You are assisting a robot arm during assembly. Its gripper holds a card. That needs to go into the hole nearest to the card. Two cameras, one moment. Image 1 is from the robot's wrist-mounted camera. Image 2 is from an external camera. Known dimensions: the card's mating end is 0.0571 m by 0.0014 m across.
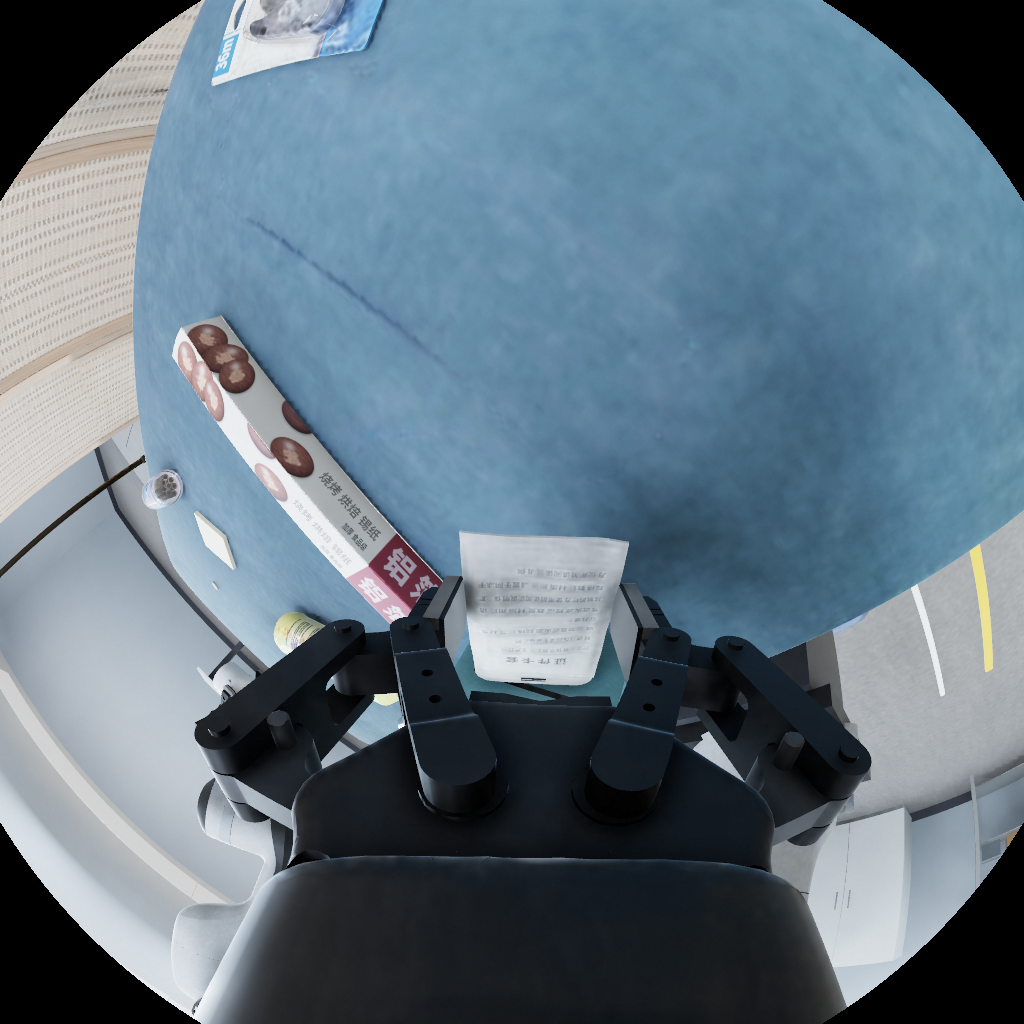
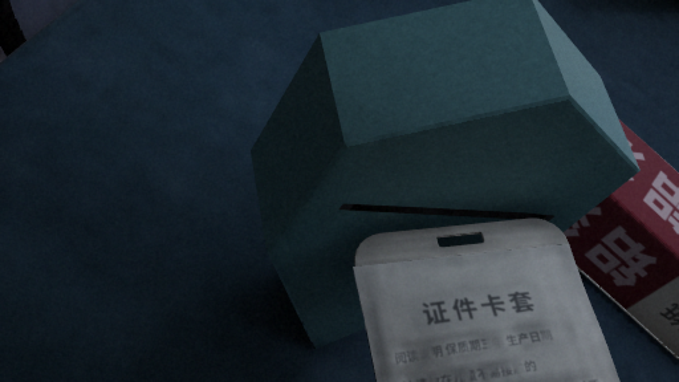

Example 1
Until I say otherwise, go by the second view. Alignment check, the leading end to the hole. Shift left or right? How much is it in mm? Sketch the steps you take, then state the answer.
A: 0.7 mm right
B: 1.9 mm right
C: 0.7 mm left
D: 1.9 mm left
Leading end at [455, 225], hole at [454, 212]
Gap along the axis ≈ 2.9 mm
Pushed straight in, it lands at [452, 215]
Its miss has a component of 2.6 px left
Scale that way ≈ 3.9 px/mm
Offset = 2.6 / 3.9 = 0.7 mm
So: A

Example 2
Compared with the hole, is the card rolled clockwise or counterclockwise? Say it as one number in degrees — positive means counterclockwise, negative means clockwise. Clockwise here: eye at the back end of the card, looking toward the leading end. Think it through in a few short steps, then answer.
Across its leading end, its midline runs from [364, 235] to [541, 216]
Matched to the hole, that would run from [373, 220] to [529, 230]
So it's rolled about 18° counterclockwise
So: 18

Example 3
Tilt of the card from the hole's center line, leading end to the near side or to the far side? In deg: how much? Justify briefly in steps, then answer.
If it were straight, the card would be seen about 65° from end-on
It's seen about 64° from end-on
Its back end leans 65 - 64 = 1° to the near side, so its leading end points to the far side
So: Far side, 1°

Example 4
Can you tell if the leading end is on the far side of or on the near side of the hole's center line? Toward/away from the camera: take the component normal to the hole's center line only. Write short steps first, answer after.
The second view: leading end at [455, 225], hole at [454, 212]
The first view: leading end at [533, 683], hole at [533, 689]
Let g be the gap along the axis, d the offset away from the second view's camera, and s the offset to the right in the second view
s ≈ -0.7 mm
In the second view it looks 3.4 mm out along the axis: 0.9 g + 0.44 d = 3.4
In the first view it looks 3.0 mm out along the axis: 0.48 g + 0.82 d - 0.31 s = 3.0
Solving: g = 3.0 mm, d = 1.7 mm
So: Far side
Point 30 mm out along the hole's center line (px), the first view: [535, 657]
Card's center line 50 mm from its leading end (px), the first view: [538, 624]
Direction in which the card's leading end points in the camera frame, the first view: [0.01, 0.79, 0.61]
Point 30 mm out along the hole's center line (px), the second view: [485, 320]
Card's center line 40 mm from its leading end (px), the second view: [497, 373]
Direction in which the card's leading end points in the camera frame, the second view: [-0.18, -0.85, 0.50]
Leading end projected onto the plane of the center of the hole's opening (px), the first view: [533, 685]
